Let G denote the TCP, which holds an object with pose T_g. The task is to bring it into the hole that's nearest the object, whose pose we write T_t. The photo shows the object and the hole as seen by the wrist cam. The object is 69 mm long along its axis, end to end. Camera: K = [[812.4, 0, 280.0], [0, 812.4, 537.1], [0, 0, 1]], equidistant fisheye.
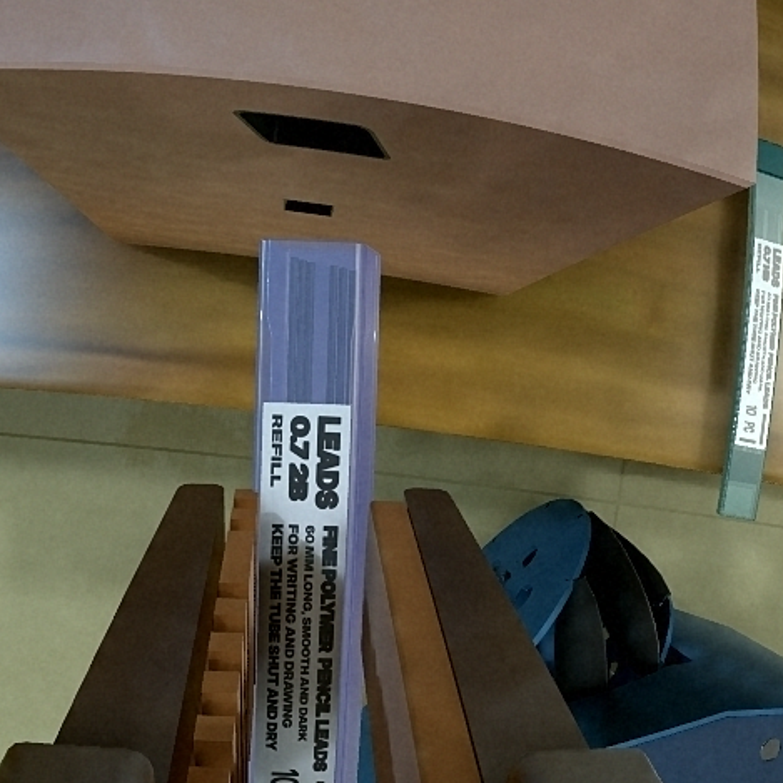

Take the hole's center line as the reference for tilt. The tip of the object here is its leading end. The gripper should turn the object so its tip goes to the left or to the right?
So the tip goes to the right.

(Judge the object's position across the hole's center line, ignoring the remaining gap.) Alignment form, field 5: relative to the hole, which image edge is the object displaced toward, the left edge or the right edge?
Right edge

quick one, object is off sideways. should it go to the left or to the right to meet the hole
to the left

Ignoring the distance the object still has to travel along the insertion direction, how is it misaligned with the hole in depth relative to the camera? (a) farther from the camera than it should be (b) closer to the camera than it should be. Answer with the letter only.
b

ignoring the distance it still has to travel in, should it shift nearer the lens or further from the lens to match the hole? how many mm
further from the lens, 2 mm

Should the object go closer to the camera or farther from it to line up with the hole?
Farther
